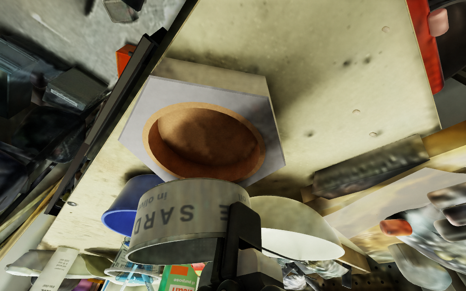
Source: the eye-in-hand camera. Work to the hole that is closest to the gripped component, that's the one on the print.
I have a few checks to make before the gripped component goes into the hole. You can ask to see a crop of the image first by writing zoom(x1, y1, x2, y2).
zoom(100, 70, 320, 290)
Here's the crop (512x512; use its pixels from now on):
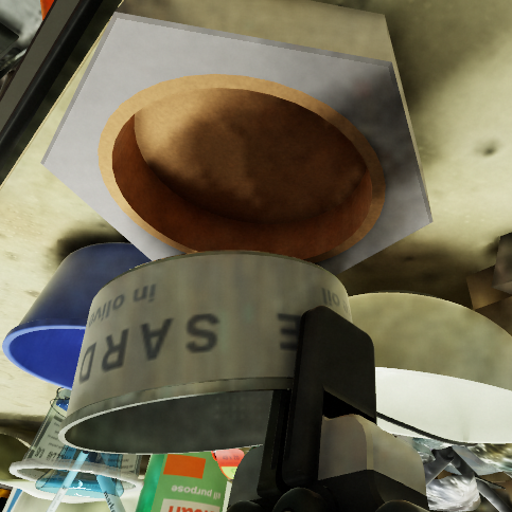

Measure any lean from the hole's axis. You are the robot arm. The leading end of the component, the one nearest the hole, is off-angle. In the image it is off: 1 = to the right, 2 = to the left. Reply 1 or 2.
2

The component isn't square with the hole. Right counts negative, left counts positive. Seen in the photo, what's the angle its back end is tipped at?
-10°

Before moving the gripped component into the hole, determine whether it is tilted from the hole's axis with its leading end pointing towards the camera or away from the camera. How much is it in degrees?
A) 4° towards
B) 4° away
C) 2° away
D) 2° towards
D

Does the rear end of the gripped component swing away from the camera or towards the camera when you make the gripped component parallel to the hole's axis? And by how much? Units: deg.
towards, 2°

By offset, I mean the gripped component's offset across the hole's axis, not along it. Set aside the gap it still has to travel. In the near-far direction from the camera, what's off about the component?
It's too far from the camera.

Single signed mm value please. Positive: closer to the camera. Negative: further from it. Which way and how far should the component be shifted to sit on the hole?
30

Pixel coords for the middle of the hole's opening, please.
(244, 194)

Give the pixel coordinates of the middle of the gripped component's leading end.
(226, 308)

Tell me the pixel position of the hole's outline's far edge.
(230, 260)

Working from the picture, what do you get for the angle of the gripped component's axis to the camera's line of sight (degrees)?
68°

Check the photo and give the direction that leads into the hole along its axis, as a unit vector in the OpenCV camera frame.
[0.05, -0.72, 0.69]

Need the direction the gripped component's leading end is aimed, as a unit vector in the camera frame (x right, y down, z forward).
[-0.11, -0.77, 0.63]

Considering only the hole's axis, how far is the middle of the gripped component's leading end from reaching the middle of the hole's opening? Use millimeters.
26 mm

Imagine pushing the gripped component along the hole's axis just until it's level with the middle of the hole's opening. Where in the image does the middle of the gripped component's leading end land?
(239, 245)

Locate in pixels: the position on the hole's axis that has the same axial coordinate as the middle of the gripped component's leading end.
(229, 262)

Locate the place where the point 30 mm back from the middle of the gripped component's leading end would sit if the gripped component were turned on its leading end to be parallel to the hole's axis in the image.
(206, 407)
